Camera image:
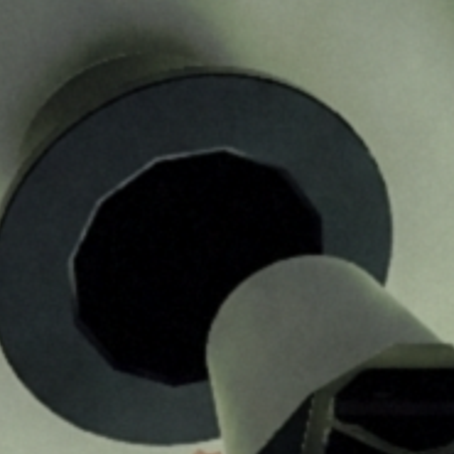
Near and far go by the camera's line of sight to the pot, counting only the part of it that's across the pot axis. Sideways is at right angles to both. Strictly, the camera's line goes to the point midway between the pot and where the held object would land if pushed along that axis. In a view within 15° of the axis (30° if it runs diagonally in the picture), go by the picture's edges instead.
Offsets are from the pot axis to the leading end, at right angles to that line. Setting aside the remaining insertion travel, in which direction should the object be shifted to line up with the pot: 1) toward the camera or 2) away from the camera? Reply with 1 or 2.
2
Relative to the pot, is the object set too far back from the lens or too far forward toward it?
Too far forward toward the lens, 3.6 mm.
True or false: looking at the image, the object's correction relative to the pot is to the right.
False
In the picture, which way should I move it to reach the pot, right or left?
left
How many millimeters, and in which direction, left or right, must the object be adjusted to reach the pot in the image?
5.4 mm, left
